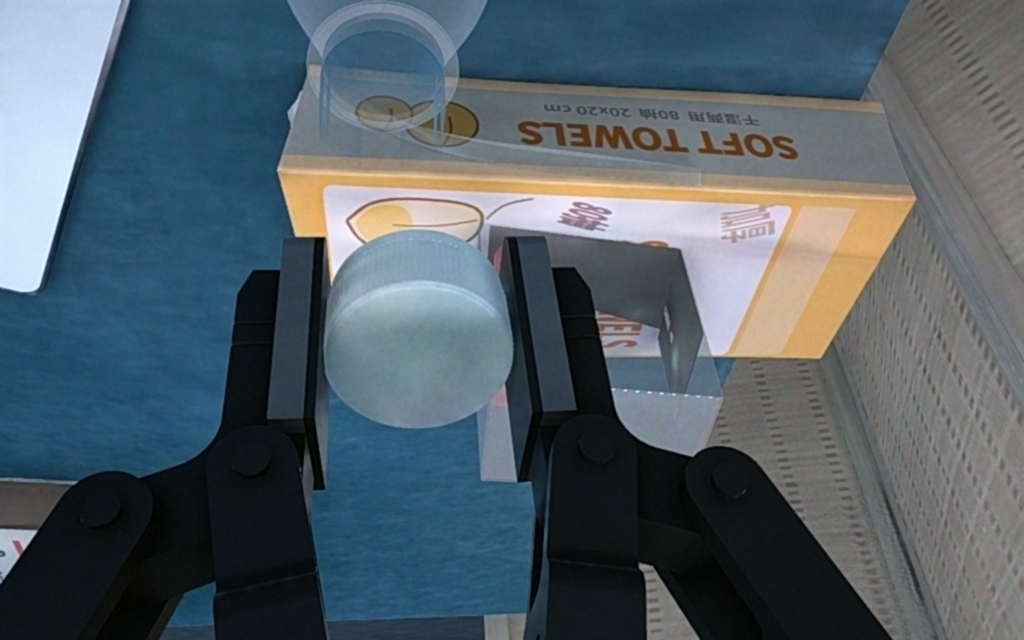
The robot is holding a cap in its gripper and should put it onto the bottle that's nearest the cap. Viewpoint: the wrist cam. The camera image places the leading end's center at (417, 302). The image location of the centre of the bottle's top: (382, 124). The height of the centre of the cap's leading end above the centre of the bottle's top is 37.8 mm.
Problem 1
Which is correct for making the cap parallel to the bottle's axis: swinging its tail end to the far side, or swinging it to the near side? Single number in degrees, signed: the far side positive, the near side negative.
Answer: 14.3
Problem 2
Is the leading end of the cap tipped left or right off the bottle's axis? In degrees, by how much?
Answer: Left, 0.7°
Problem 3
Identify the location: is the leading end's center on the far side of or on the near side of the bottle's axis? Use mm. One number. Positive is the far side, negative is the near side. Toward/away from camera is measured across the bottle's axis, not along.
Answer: 8.8
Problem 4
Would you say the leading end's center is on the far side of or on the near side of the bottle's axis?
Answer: Far side
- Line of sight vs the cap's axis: 35.7°
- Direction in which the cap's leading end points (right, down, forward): [-0.11, -0.60, 0.79]
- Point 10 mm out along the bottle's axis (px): (381, 158)
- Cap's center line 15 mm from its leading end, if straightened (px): (417, 371)
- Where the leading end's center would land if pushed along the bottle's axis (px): (415, 160)
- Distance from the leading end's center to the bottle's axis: 11.0 mm
